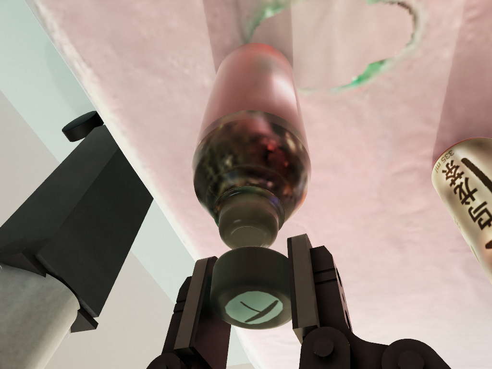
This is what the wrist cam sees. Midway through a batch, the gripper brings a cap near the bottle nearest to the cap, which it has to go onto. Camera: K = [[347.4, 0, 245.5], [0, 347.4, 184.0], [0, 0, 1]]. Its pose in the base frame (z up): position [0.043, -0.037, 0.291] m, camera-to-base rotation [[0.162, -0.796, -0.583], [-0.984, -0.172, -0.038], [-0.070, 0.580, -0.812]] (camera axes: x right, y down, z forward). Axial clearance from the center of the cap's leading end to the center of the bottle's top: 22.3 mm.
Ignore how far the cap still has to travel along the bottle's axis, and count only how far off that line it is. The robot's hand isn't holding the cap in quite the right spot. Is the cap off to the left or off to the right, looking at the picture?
It's off to the right.

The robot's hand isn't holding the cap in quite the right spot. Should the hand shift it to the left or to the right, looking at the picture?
It should shift it to the left.

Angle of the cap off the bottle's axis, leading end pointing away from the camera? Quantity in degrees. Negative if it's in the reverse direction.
-1.5

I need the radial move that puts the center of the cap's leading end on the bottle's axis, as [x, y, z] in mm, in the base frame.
[-6.7, 3.1, 0.0]

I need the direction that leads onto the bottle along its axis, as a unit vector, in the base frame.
[0.00, 0.00, -1.00]

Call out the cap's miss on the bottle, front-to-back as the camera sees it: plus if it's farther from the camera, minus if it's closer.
-6.3 mm

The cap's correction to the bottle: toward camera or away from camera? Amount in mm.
Away from camera, 6.3 mm.

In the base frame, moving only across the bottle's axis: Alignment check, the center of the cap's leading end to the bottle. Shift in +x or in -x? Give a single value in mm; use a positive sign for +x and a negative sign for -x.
-6.7

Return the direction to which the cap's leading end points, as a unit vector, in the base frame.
[0.02, 0.02, -1.00]

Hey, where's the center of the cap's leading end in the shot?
[255, 270]

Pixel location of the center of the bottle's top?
[247, 238]

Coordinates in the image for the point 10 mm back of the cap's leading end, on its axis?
[254, 294]

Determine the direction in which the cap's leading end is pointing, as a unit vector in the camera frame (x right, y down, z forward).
[0.06, -0.60, 0.80]

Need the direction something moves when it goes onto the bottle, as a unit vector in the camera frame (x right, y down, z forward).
[0.07, -0.58, 0.81]

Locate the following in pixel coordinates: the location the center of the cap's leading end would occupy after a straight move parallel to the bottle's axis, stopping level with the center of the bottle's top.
[257, 228]
